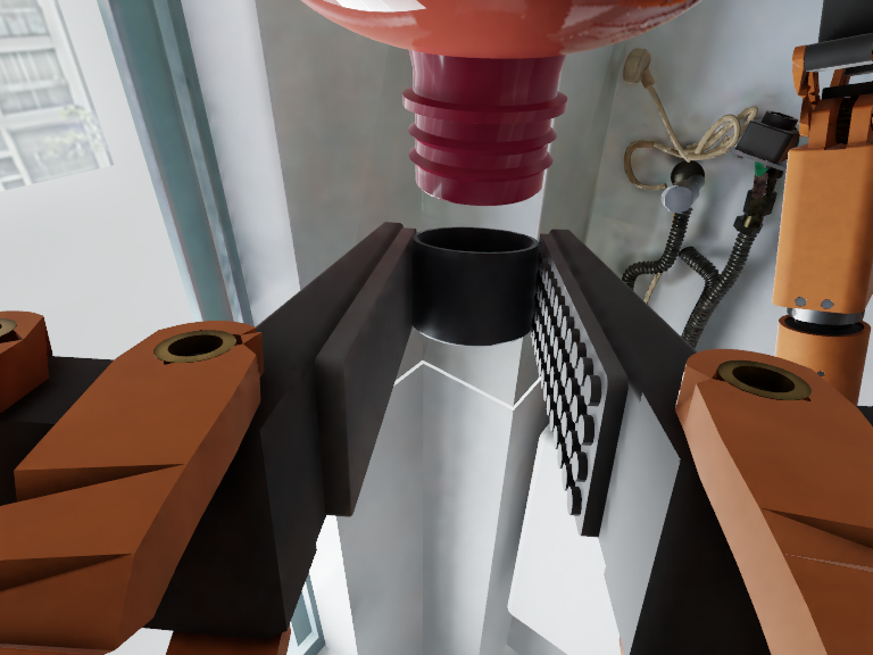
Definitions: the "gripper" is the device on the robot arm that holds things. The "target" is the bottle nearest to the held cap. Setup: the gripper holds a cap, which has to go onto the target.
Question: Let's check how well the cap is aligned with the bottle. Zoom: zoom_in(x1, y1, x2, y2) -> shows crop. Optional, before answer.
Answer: zoom_in(380, 120, 630, 370)
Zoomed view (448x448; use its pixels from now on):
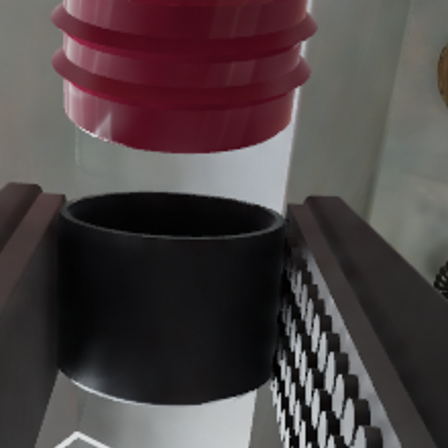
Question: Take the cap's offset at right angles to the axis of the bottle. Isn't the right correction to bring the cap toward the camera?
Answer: Yes
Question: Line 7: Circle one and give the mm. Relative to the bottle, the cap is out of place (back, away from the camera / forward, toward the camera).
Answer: Back, away from the camera, 7.0 mm
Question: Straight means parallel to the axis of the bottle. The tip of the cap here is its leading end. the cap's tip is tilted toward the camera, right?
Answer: no
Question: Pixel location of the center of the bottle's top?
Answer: (177,113)
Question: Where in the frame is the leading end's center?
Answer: (171,212)
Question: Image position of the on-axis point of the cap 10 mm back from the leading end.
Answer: (166,298)
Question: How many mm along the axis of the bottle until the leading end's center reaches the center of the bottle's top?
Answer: 13.7 mm
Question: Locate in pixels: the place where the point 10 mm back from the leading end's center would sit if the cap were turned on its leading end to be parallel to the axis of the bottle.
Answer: (166,290)
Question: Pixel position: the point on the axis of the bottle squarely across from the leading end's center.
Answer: (169,240)
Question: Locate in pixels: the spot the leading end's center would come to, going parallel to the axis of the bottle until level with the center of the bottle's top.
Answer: (179,91)
